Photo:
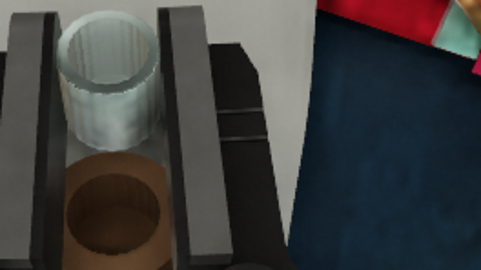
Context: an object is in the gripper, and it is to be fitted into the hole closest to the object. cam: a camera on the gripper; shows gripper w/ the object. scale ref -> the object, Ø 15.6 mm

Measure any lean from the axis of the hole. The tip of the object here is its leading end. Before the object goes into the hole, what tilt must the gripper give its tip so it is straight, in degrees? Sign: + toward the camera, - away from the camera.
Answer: +10°
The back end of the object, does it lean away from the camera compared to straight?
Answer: No
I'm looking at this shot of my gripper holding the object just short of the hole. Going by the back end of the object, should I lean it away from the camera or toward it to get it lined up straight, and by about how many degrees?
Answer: Away from the camera, 10°
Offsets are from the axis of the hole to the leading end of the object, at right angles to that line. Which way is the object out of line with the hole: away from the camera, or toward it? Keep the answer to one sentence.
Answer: It is out of line away from the camera.
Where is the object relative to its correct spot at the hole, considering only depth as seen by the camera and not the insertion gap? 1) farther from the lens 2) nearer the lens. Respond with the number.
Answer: 1
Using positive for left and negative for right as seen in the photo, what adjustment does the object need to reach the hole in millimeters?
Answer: +1.8 mm
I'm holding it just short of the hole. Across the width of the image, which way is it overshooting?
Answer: To the right.
